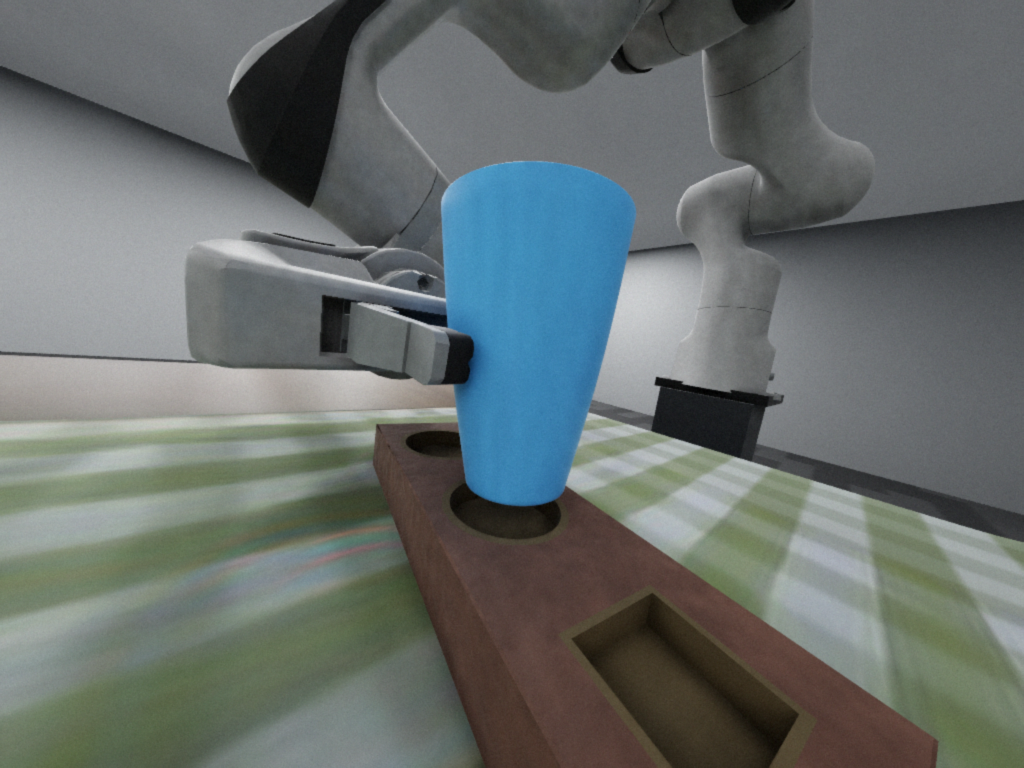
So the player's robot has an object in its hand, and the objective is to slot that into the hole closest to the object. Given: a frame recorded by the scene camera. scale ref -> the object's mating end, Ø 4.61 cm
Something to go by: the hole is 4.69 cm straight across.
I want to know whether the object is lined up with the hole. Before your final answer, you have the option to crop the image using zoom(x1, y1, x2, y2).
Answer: zoom(240, 80, 790, 630)
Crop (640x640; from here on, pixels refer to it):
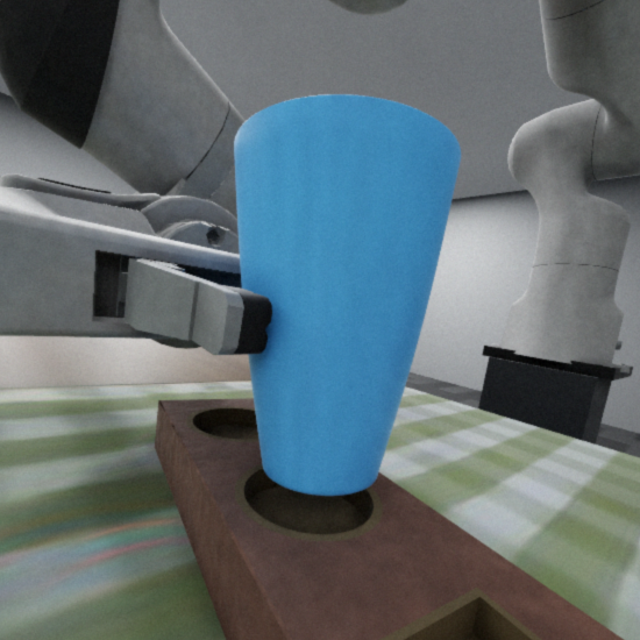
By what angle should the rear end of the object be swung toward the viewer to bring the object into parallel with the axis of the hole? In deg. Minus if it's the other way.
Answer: 2
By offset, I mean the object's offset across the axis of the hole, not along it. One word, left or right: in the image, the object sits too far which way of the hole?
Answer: right
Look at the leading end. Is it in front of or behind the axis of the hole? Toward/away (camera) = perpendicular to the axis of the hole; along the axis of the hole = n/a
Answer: behind
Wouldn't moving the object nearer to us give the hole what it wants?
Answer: Yes
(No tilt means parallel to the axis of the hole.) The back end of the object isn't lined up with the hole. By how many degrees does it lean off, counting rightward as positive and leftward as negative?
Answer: -4°
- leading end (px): (319, 470)
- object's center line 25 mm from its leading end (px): (325, 404)
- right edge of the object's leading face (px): (376, 476)
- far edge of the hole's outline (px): (314, 464)
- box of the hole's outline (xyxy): [244, 462, 373, 534]
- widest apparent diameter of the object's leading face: 115 px
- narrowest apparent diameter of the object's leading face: 47 px
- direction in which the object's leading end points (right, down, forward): [-0.08, 0.99, 0.08]
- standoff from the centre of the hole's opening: 0.67 cm
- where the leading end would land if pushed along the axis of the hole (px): (317, 486)
